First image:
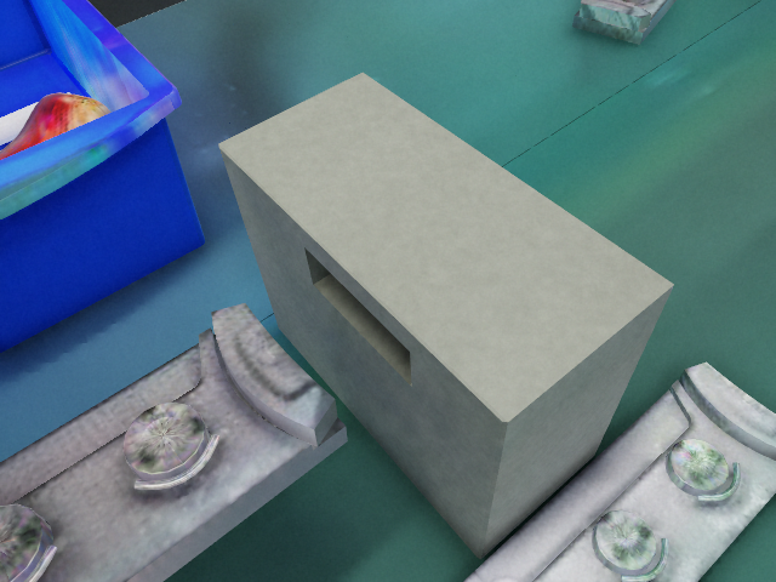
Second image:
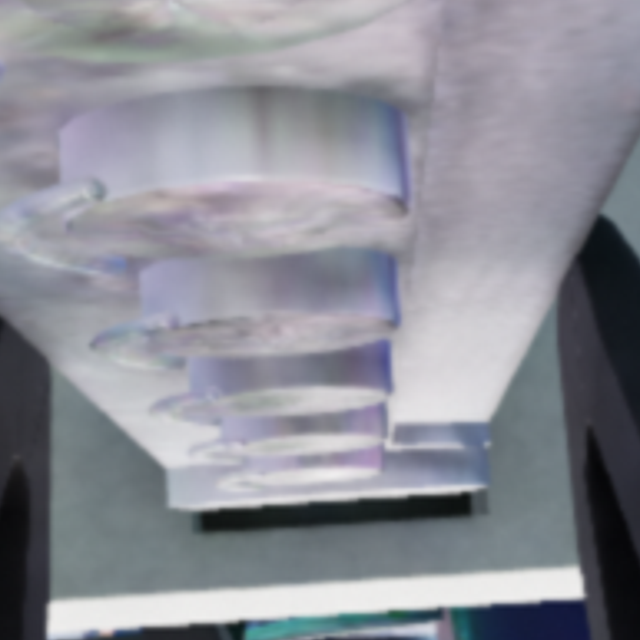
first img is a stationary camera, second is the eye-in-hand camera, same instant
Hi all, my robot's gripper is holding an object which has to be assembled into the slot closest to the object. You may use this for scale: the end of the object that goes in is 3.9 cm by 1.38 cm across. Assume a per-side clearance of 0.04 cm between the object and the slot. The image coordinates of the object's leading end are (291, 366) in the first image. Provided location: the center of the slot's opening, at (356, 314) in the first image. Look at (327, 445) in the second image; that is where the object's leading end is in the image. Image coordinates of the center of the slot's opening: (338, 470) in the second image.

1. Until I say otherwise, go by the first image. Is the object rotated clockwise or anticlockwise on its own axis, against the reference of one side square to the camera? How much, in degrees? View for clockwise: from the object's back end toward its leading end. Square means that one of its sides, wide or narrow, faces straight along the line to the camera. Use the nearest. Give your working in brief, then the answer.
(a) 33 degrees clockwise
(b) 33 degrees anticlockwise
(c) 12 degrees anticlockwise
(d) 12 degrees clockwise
Across its leading end, its midline runs from (244, 314) to (345, 425)
Square to the camera, that would run from (243, 293) to (340, 439)
So it's rolled about 33° anticlockwise
Final answer: b
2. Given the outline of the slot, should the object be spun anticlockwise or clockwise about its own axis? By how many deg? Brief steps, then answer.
Across its leading end, its midline runs from (244, 314) to (345, 425)
Matched to the slot, that would run from (244, 314) to (345, 425)
So it's rolled about 0°
Final answer: 0 degrees
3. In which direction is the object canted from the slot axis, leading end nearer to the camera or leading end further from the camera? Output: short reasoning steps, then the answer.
Leading end at (291, 366)
50 mm back along its center line: (74, 511)
If it were straight, that would be at (76, 509)
The difference has a component of 3.9 px nearer to the camera
At about 1.07 px/mm, that's 3.9 / 1.07 = 3.6 mm
Its back end leans asin(3.6 / 50) = 4° that way, so its leading end points further from the camera
Final answer: Further
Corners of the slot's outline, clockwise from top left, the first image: (304, 246), (409, 351), (411, 386), (313, 284)
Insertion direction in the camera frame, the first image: [0.78, -0.52, 0.36]
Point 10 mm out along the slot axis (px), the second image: (340, 458)
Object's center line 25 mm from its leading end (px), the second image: (323, 422)
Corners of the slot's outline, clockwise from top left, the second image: (188, 426), (480, 408), (489, 515), (192, 534)
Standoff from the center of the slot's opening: 19.3 mm
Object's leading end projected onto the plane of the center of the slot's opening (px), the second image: (325, 469)
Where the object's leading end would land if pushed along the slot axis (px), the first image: (360, 319)
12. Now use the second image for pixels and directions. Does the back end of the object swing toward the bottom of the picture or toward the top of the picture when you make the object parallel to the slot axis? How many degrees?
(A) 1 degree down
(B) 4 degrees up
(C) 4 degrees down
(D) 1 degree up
B
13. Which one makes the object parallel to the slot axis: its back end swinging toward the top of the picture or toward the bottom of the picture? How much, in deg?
4 degrees up
